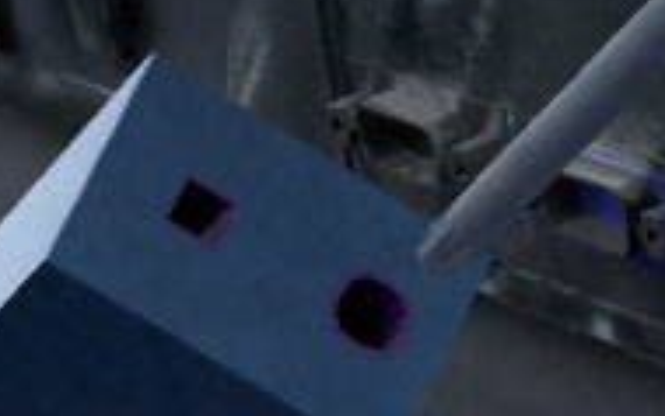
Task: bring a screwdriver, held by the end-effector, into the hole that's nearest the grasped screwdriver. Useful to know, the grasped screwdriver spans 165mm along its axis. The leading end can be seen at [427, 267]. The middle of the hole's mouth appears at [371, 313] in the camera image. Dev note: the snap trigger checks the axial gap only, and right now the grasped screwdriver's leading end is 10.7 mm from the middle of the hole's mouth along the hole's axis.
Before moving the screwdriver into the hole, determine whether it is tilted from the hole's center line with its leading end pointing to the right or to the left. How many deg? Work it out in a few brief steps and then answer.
Leading end at [427, 267]
30 mm back along its center line: [569, 124]
If it were straight, that would be at [580, 138]
The difference has a component of 10.5 px to the left
At about 12.67 px/mm, that's 10.5 / 12.67 = 0.8 mm
Its rear end leans asin(0.8 / 30) = 2° that way, so its leading end points to the right
Answer: Right, 2°
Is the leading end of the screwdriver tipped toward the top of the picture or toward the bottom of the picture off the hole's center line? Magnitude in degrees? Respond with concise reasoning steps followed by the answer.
Leading end at [427, 267]
30 mm back along its center line: [569, 124]
If it were straight, that would be at [580, 138]
The difference has a component of 12.9 px toward the top of the picture
At about 12.76 px/mm, that's 12.9 / 12.76 = 1.0 mm
Its rear end leans asin(1.0 / 30) = 2° that way, so its leading end points toward the bottom of the picture
Answer: Down, 2°
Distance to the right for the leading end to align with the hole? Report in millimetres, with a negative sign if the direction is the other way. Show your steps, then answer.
Leading end at [427, 267], hole at [371, 313]
Gap along the axis ≈ 10.7 mm
Pushed straight in, it lands at [378, 309]
Its miss has a component of 7.4 px to the right
Scale that way ≈ 11.56 px/mm
Offset = 7.4 / 11.56 = 0.6 mm
Answer: -0.6
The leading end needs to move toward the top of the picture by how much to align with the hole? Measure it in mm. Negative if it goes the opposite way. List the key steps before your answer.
Leading end at [427, 267], hole at [371, 313]
Gap along the axis ≈ 10.7 mm
Pushed straight in, it lands at [378, 309]
Its miss has a component of 4.7 px toward the top of the picture
Scale that way ≈ 11.64 px/mm
Offset = 4.7 / 11.64 = 0.4 mm
Answer: -0.4
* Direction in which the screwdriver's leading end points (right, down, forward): [-0.29, 0.32, 0.90]
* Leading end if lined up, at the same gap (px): [420, 271]
